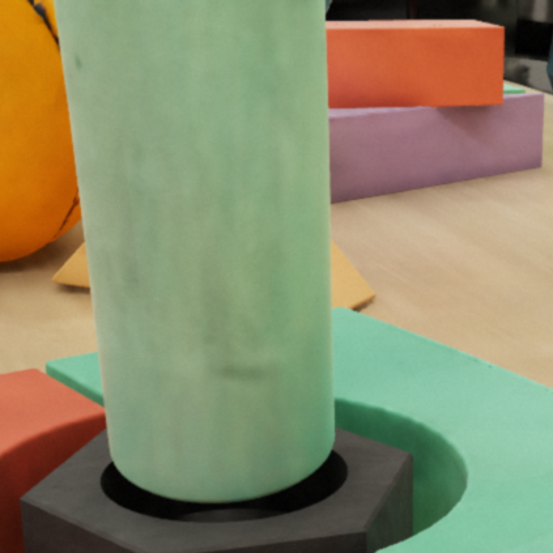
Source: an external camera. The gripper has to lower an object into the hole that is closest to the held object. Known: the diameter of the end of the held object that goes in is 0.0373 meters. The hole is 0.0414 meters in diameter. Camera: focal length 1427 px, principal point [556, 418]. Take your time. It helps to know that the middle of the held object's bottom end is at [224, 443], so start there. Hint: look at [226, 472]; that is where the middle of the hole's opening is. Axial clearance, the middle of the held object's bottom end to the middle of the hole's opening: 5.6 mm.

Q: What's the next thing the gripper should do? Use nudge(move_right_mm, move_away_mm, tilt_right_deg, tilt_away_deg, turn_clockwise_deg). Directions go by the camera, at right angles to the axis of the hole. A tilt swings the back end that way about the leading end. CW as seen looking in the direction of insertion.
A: nudge(0.1, 0.6, 2, 12, 0)
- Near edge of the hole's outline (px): [228, 522]
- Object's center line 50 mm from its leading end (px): [203, 167]
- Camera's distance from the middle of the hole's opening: 25.2 cm
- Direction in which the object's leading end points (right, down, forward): [-0.06, 0.85, 0.53]
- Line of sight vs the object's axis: 57°
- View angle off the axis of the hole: 68°
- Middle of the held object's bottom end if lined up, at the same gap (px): [225, 442]
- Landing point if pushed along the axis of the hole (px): [225, 474]
